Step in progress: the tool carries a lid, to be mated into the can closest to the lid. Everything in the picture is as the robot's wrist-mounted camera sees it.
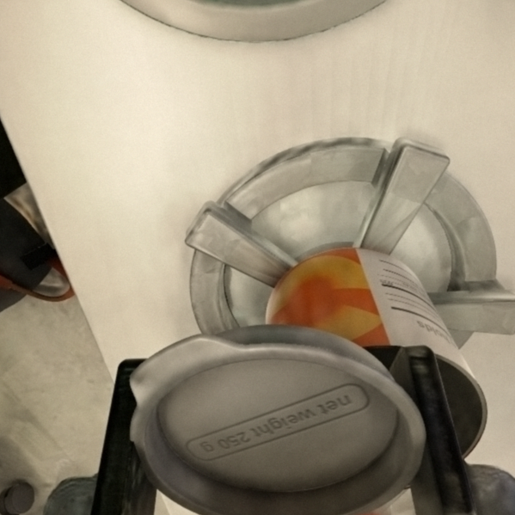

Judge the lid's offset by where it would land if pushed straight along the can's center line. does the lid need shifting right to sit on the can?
yes

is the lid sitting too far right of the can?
no

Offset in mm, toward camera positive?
24.4 mm

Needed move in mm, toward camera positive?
-24.4 mm

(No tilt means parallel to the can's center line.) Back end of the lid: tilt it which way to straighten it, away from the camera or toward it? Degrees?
Toward the camera, 2°

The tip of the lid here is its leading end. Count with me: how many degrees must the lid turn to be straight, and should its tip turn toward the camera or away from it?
2 degrees, away from the camera.

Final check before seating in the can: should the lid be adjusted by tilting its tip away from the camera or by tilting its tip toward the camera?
It should be adjusted by tilting its tip 2° away from the camera.
